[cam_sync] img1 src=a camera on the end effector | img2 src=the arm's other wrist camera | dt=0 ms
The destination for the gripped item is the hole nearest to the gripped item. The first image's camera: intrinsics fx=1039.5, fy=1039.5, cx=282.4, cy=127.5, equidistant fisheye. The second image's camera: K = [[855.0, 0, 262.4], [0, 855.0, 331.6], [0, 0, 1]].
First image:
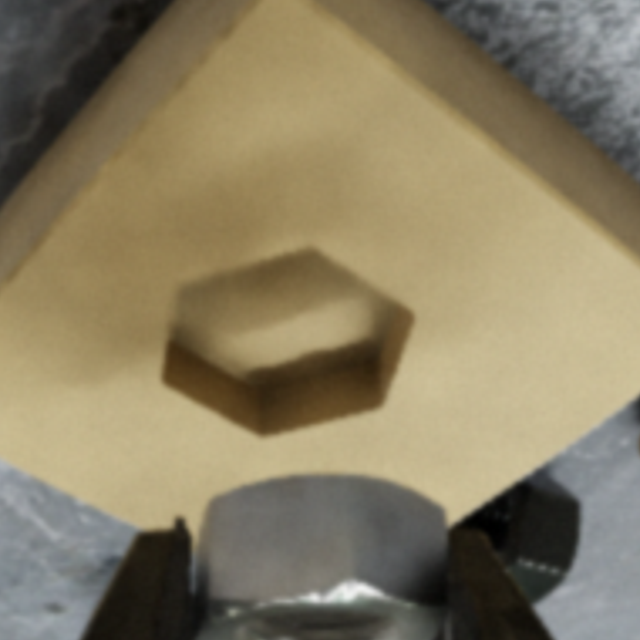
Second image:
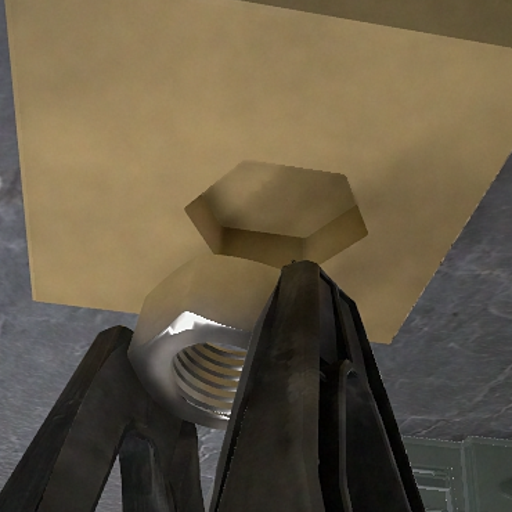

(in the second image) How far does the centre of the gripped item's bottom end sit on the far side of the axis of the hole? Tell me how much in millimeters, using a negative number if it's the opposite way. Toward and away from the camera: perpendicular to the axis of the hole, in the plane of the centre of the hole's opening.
-3.2
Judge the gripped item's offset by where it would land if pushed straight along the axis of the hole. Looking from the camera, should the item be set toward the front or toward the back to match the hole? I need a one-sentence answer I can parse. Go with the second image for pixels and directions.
It should be set toward the back.
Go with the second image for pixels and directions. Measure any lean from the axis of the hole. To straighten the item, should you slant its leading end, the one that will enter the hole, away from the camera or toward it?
toward
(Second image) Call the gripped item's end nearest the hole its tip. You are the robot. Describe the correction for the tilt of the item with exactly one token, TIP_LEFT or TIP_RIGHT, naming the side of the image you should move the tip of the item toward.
TIP_LEFT
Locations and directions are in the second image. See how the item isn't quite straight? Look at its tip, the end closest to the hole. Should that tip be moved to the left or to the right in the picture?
Left
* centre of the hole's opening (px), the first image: [285, 350]
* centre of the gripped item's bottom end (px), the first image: [316, 520]
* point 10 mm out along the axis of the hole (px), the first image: [285, 416]
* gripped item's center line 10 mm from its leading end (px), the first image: [320, 610]
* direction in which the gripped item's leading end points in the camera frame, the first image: [-0.02, -0.70, 0.72]
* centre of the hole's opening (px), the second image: [277, 221]
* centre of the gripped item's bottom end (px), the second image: [237, 313]
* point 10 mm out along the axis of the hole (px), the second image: [275, 273]
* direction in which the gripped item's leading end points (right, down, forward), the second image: [0.15, -0.75, 0.64]
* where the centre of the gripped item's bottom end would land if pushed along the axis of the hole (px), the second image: [242, 207]
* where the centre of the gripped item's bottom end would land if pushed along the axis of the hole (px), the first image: [311, 384]
